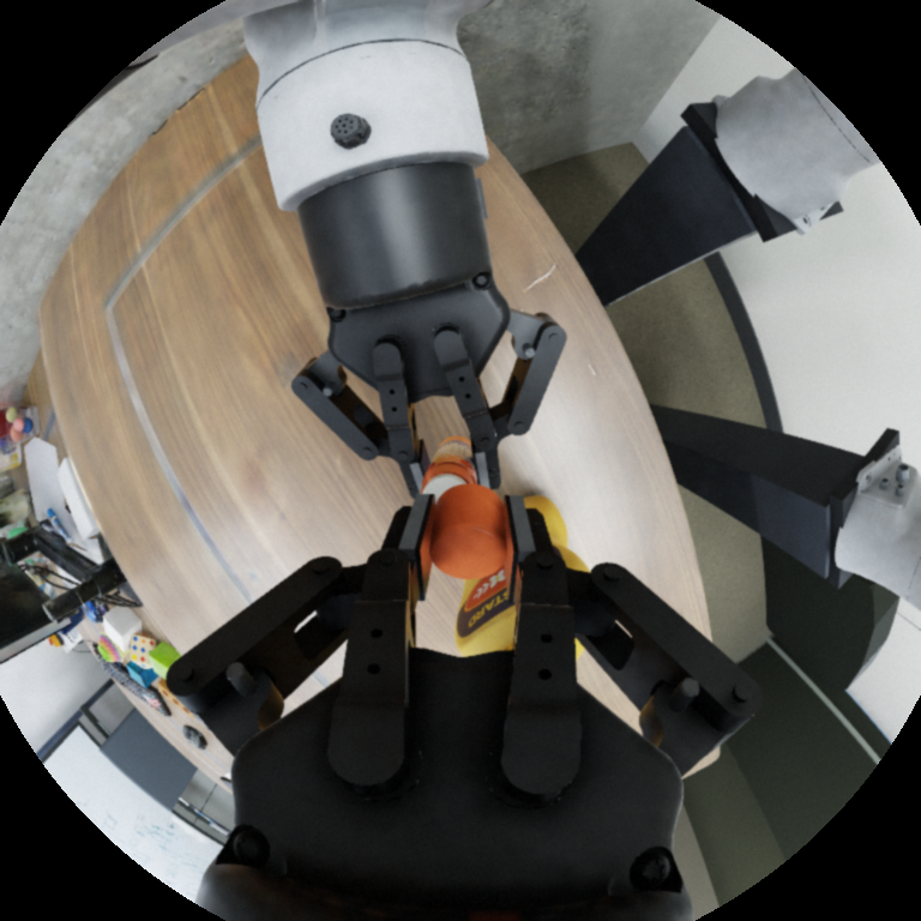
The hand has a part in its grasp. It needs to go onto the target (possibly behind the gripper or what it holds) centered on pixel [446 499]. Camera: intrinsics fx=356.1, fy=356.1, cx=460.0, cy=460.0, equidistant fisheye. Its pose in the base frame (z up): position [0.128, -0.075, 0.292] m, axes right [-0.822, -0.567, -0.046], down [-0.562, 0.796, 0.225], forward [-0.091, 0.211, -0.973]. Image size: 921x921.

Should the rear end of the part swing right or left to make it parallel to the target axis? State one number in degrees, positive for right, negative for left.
-3

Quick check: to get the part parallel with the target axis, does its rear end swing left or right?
left

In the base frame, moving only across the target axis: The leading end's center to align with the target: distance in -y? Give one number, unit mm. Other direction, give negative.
-8

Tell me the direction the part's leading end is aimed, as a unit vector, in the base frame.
[0.17, -0.23, -0.96]

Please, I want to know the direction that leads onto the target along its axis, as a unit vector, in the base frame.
[0.00, 0.00, -1.00]

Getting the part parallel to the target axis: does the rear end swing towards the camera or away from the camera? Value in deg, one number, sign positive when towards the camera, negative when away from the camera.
17

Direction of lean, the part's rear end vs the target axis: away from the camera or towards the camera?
away

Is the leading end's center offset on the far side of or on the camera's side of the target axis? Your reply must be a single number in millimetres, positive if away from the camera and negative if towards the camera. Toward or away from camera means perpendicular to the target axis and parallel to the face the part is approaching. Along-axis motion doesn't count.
-3

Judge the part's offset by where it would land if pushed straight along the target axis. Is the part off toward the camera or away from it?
toward

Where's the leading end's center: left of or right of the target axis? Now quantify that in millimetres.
right, 11 mm

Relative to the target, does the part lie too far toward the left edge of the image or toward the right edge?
It lies too far toward the right edge.
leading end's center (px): (469, 511)
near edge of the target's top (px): (449, 475)
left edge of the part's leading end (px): (435, 507)
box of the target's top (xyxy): [421, 475, 471, 522]
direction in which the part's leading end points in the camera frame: [0.04, -0.50, 0.87]
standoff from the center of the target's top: 20 mm
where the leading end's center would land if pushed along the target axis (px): (470, 496)
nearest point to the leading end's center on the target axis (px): (442, 515)
